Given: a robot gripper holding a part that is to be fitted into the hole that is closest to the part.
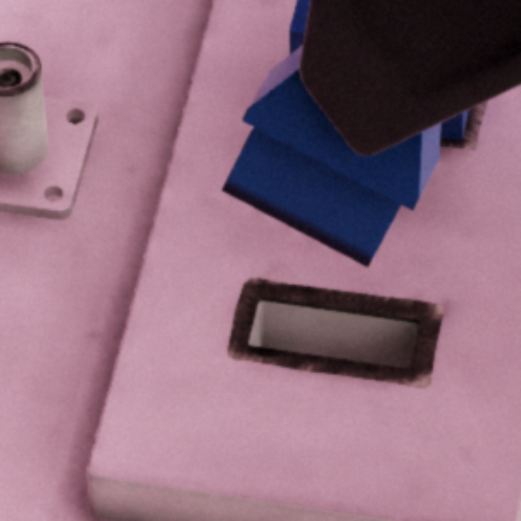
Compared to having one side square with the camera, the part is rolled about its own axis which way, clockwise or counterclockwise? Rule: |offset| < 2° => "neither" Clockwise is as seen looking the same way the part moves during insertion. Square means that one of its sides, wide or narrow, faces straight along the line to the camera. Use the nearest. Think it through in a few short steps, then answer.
Across its bottom, its midline runs from [229, 176] to [375, 253]
Square to the camera, that would run from [229, 177] to [375, 252]
So it's rolled about 1° clockwise
Answer: neither

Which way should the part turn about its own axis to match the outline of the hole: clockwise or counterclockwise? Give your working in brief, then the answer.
Across its bottom, its midline runs from [229, 176] to [375, 253]
Matched to the hole, that would run from [227, 183] to [377, 246]
So it's rolled about 9° clockwise
Answer: counterclockwise

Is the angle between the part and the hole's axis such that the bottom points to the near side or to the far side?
near side

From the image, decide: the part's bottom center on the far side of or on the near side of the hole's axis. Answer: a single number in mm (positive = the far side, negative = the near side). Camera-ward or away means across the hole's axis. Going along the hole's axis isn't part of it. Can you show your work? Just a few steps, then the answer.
Bottom at [302, 214], hole at [333, 332]
Gap along the axis ≈ 23.2 mm
Pushed straight in, it lands at [305, 338]
Its miss has a component of 5.4 px to the near side
Scale that way ≈ 6.88 px/mm
Offset = 5.4 / 6.88 = 0.8 mm
Answer: -0.8
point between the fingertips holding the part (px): [340, 90]
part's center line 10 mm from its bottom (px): [337, 148]
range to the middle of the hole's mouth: 48.9 cm
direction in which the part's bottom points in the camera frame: [-0.38, 0.70, 0.60]
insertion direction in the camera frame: [0.02, 0.57, 0.82]
